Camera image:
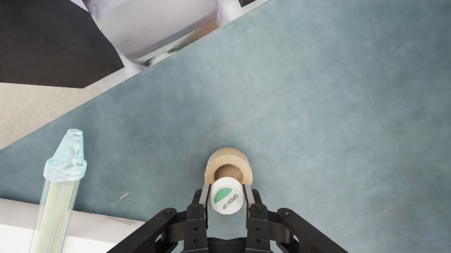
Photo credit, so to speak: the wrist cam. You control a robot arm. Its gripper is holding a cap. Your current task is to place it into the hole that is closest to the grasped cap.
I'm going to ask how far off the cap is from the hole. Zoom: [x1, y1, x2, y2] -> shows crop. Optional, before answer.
[180, 140, 280, 240]
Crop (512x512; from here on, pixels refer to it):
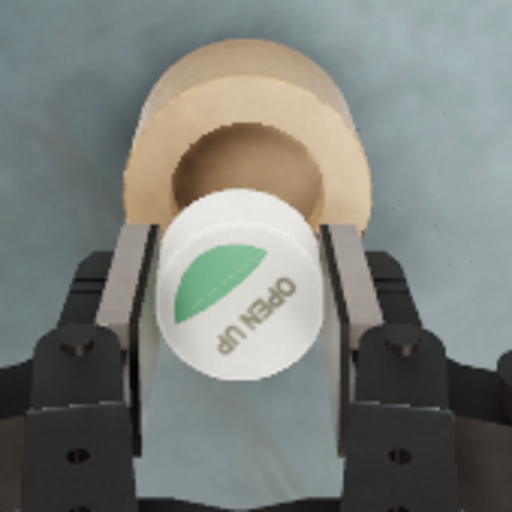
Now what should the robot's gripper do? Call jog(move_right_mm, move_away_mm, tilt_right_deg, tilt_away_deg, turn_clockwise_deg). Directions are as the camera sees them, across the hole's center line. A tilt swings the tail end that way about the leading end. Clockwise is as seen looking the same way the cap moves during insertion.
jog(1.8, -6.2, -1, 0, 0)
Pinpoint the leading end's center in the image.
(239,266)
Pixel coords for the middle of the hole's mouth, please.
(247,196)
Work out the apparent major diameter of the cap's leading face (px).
163 px
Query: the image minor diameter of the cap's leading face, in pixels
151 px
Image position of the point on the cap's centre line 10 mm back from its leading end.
(240,293)
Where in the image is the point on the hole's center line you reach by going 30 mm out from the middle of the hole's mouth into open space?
(249,266)
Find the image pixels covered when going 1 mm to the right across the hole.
4.8
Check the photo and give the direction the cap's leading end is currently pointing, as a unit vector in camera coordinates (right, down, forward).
[-0.01, -0.14, 0.99]
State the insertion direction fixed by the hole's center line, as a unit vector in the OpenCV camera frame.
[0.00, -0.14, 0.99]
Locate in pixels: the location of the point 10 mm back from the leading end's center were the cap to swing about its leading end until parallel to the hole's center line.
(239,292)
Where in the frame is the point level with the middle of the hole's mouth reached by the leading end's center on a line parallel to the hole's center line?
(238,225)
